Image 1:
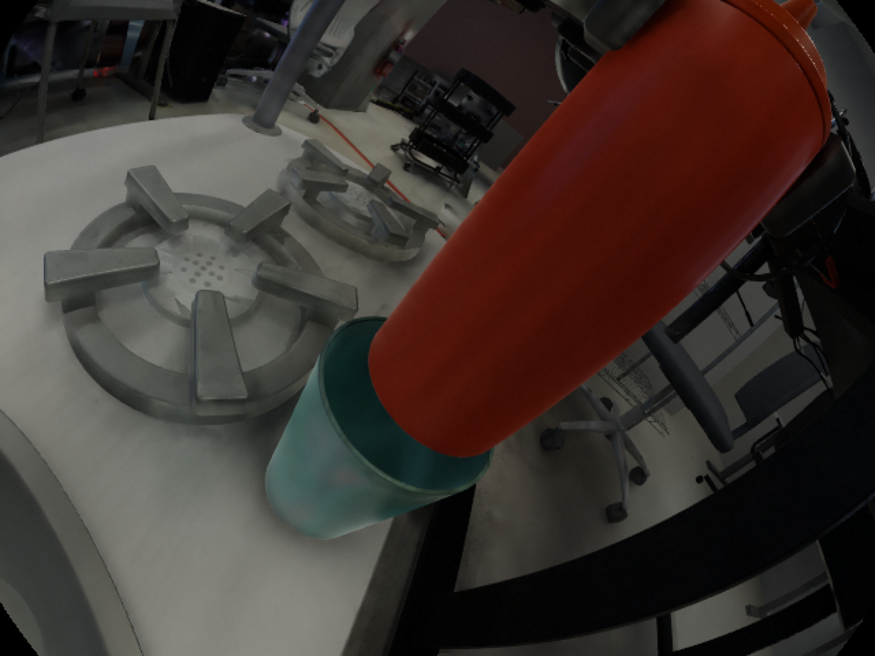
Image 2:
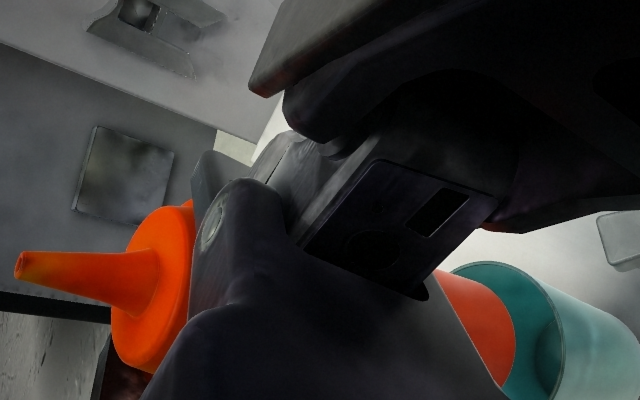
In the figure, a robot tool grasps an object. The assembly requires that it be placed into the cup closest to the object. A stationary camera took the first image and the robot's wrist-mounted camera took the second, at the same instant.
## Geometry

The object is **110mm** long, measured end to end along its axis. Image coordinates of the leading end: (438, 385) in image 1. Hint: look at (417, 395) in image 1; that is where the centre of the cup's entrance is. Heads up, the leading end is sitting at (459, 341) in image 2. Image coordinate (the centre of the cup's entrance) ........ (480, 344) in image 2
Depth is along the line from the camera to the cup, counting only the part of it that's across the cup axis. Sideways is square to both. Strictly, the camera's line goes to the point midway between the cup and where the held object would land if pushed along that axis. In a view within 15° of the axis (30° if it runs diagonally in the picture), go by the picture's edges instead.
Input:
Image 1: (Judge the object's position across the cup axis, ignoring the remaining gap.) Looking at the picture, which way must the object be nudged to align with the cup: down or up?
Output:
Up
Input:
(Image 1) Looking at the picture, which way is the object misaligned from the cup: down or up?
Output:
Down
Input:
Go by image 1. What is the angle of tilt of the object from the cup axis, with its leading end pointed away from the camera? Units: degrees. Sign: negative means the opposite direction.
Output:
1
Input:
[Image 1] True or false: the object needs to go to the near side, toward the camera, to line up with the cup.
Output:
False
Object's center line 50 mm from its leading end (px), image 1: (622, 203)
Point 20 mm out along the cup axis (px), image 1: (473, 341)
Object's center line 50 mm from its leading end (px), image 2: (324, 316)
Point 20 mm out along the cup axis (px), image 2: (436, 336)
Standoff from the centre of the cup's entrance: 7 mm
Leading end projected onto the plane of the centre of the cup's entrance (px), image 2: (474, 344)
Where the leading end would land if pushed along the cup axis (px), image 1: (420, 402)
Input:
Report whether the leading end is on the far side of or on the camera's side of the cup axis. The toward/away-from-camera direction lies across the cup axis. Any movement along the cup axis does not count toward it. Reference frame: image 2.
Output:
Far side
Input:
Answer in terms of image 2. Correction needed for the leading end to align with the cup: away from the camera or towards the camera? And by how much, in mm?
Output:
Towards, 2 mm
